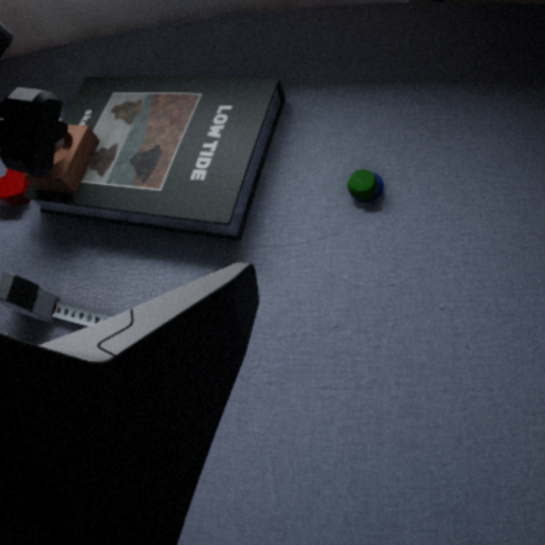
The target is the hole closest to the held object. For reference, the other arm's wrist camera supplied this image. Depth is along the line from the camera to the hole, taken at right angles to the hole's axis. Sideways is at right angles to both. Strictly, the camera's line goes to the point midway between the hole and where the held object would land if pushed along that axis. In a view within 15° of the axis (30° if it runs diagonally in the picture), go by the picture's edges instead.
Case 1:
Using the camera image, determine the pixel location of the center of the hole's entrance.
(57, 147)

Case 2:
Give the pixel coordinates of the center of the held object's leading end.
(55, 145)

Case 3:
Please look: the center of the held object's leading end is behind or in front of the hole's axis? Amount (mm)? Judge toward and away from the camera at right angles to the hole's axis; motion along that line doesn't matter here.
Can't tell exactly from this view: probably between 7.0 mm in front and 3.0 mm behind. I'd look again from closer, or from another side.

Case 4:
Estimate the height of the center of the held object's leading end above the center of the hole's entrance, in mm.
4.8 mm

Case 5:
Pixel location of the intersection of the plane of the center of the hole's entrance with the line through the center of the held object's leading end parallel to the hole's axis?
(58, 148)

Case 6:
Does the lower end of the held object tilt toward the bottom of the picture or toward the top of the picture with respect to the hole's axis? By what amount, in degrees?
down, 2 deg

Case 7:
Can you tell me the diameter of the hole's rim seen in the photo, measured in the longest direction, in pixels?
39 px

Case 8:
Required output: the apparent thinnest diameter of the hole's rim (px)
22 px
